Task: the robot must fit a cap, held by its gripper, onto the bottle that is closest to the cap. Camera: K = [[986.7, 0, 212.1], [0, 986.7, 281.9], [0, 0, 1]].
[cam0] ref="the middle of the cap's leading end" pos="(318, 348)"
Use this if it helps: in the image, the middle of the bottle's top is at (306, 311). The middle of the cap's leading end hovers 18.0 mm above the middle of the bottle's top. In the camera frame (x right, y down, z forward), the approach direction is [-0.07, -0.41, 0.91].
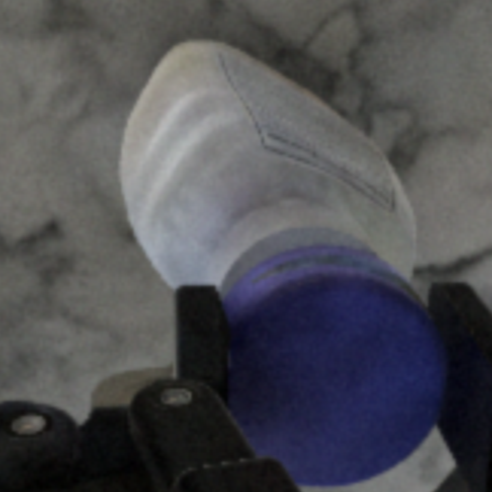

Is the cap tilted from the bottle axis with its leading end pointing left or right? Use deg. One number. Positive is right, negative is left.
0
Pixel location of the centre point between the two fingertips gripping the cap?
(318, 331)
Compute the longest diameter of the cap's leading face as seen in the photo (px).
223
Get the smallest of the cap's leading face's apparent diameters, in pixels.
199
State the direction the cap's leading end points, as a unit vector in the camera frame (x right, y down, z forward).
[-0.06, -0.41, 0.91]
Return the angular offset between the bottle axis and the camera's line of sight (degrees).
28
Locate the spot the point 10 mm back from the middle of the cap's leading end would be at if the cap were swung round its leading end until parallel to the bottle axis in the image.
(328, 377)
